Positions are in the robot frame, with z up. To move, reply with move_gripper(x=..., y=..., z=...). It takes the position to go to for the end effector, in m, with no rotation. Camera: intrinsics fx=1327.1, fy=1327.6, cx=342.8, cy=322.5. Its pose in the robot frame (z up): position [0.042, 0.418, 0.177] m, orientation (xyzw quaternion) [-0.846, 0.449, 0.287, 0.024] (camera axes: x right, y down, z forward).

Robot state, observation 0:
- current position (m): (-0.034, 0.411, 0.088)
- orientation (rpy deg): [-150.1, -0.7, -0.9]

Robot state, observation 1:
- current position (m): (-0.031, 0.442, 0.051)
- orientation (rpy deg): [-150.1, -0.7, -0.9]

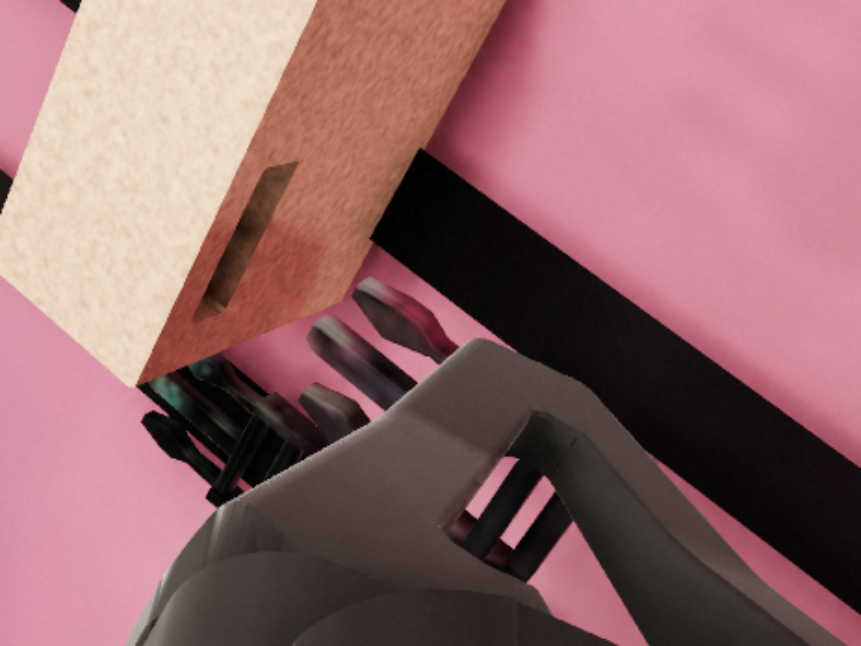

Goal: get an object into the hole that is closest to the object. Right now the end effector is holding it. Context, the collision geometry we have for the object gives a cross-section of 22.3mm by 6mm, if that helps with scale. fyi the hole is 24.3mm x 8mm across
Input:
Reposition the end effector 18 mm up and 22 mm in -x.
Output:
move_gripper(x=-0.053, y=0.442, z=0.069)

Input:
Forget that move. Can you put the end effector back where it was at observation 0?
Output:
move_gripper(x=-0.034, y=0.411, z=0.088)

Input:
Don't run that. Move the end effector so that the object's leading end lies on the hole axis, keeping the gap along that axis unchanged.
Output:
move_gripper(x=-0.035, y=0.442, z=0.040)

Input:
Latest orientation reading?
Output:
[-150.1, -0.7, -0.9]
